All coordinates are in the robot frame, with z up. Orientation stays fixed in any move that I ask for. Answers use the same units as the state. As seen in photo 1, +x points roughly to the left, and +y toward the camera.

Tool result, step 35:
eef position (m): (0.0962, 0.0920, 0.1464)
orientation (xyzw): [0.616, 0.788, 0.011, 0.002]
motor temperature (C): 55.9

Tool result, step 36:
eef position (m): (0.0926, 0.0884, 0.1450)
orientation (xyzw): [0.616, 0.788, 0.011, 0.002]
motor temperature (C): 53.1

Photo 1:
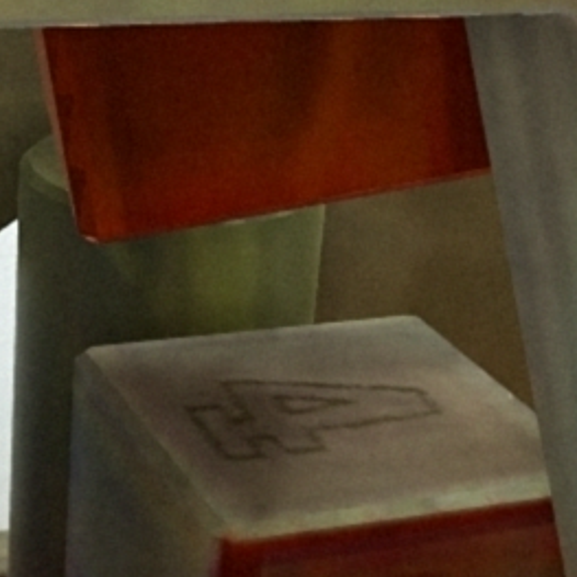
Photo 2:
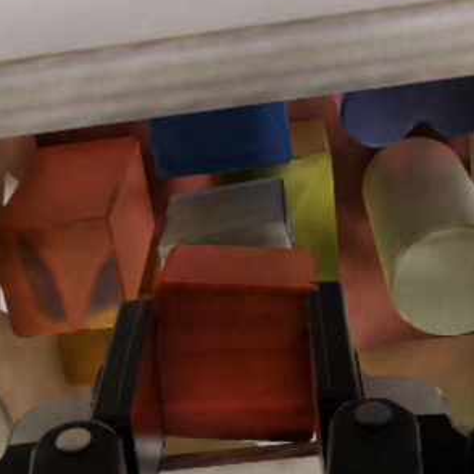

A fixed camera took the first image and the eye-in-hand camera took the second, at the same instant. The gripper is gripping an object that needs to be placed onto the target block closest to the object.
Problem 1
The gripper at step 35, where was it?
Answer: (0.0962, 0.0920, 0.1464)

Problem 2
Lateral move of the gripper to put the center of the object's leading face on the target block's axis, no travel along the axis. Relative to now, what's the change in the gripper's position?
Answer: (-0.0004, 0.0029, 0.0000)

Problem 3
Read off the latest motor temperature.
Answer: 53.1 C

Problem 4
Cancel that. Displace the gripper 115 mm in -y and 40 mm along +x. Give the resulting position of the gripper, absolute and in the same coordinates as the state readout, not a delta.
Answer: (0.1326, -0.0266, 0.1450)
